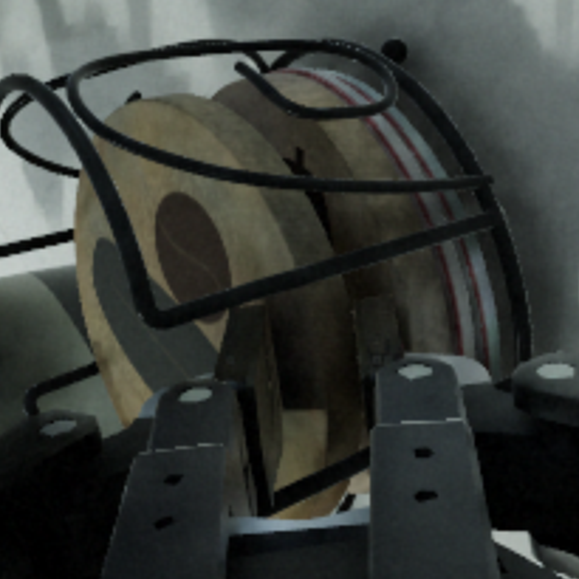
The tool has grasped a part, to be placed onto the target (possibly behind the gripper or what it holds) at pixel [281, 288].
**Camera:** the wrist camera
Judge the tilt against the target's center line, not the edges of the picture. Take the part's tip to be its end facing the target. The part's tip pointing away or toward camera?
away
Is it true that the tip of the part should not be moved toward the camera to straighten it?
No
